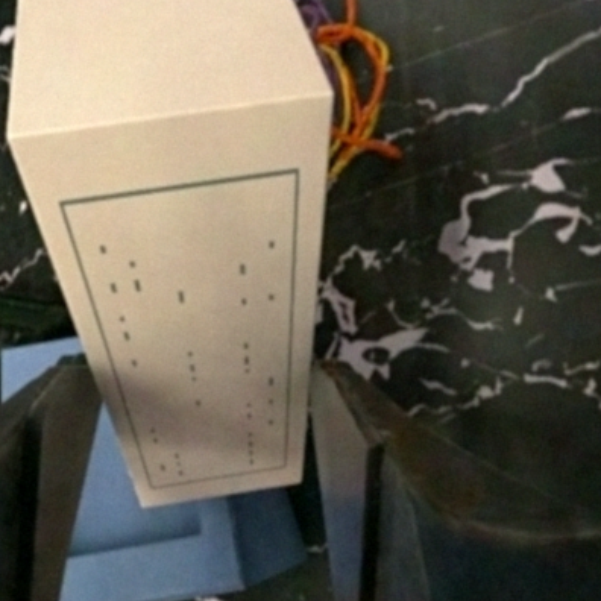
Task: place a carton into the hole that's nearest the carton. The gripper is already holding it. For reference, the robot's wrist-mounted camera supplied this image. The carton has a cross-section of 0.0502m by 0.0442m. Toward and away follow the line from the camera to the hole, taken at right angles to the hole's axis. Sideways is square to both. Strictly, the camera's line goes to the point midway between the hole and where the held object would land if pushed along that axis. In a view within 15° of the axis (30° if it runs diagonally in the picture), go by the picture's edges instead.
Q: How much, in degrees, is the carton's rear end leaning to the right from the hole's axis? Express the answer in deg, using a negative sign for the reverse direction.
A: 7
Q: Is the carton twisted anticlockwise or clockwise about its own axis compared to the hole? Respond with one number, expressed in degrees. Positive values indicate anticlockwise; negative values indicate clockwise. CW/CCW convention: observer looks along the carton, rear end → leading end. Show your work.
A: Across its leading end, its midline runs from (135, 428) to (283, 405)
Matched to the hole, that would run from (135, 428) to (283, 405)
So it's rolled about 0°
=> 0
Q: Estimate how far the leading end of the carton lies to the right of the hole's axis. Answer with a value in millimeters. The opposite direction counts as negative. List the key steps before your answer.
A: Leading end at (209, 416), hole at (116, 461)
Gap along the axis ≈ 14.1 mm
Pushed straight in, it lands at (214, 431)
Its miss has a component of 100.3 px to the right
Scale that way ≈ 3.24 px/mm
Offset = 100.3 / 3.24 = 31.0 mm
=> 31.0
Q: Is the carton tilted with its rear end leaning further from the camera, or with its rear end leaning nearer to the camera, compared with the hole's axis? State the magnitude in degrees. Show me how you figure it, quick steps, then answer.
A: Leading end at (209, 416)
50 mm back along its center line: (195, 310)
If it were straight, that would be at (188, 346)
The difference has a component of 30.5 px further from the camera
At about 3.84 px/mm, that's 30.5 / 3.84 = 7.9 mm
Its rear end leans asin(7.9 / 50) = 9° that way, so its leading end points nearer to the camera
=> Further, 9°
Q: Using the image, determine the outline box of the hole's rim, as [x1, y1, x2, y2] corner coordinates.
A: [39, 371, 201, 562]
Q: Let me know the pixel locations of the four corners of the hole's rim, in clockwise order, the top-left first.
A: (39, 395), (179, 371), (201, 535), (45, 562)
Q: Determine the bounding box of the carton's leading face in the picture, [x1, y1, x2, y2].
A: [130, 338, 301, 508]
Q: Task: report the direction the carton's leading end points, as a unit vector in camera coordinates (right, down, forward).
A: [0.05, 0.62, 0.78]
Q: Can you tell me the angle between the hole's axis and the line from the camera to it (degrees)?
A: 20°
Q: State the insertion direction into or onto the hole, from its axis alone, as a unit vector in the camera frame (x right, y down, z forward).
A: [0.08, 0.45, 0.89]
